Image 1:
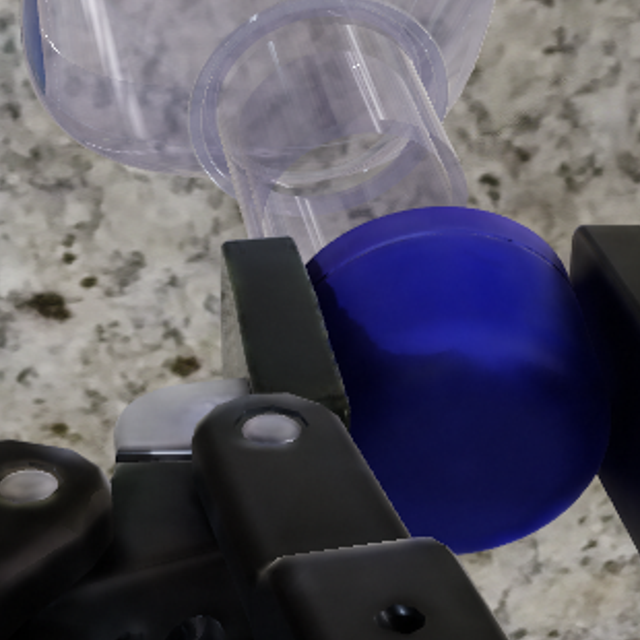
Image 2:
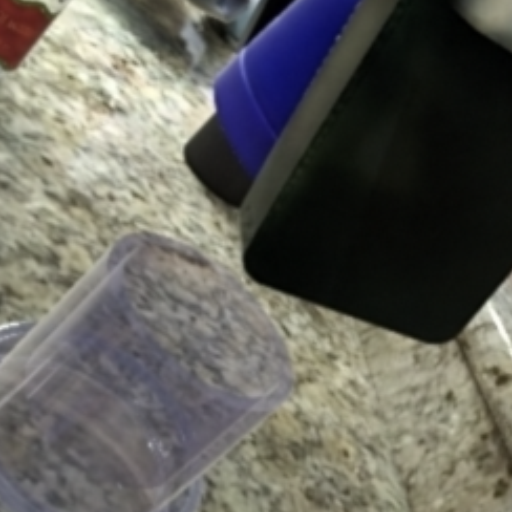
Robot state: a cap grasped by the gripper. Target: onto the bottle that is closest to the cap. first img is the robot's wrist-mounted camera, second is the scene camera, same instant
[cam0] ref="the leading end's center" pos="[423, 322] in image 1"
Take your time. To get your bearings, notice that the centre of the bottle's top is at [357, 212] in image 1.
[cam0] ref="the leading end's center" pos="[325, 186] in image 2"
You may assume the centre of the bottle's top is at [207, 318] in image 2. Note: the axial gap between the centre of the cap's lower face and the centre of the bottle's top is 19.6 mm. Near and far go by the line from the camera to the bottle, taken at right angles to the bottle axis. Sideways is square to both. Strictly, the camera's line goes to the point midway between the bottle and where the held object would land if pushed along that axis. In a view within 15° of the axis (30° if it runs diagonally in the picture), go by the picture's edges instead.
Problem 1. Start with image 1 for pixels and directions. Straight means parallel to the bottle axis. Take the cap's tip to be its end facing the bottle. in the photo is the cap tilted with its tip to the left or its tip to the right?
right

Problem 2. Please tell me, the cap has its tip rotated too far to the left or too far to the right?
Too far to the right.

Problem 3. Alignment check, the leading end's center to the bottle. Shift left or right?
left

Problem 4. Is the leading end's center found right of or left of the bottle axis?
right
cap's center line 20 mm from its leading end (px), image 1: [463, 466]
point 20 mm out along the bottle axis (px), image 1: [402, 329]
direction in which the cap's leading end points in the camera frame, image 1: [-0.05, -0.57, 0.82]
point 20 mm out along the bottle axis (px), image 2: [333, 196]
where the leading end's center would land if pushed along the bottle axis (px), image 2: [204, 303]
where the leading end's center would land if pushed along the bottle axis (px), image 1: [378, 207]
